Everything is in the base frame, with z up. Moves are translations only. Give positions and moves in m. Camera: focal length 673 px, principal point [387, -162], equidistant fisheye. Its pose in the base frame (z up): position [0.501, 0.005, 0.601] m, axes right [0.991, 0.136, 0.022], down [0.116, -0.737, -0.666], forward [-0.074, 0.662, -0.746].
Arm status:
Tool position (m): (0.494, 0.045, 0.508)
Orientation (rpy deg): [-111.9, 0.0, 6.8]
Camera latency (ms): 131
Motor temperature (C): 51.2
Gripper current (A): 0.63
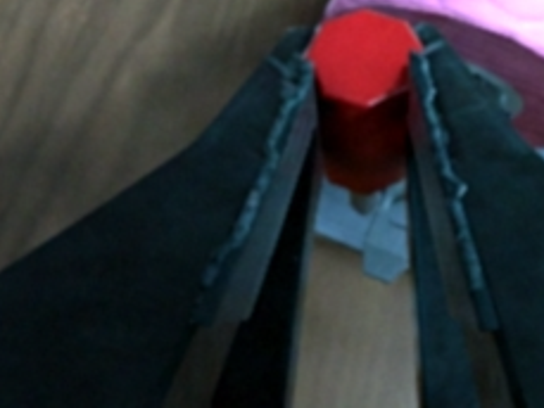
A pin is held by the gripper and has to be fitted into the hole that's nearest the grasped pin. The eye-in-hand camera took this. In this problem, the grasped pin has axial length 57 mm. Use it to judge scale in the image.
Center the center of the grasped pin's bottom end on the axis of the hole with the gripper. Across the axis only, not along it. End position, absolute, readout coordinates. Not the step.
(0.502, 0.048, 0.508)

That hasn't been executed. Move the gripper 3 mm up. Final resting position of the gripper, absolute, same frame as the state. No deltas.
(0.494, 0.045, 0.511)
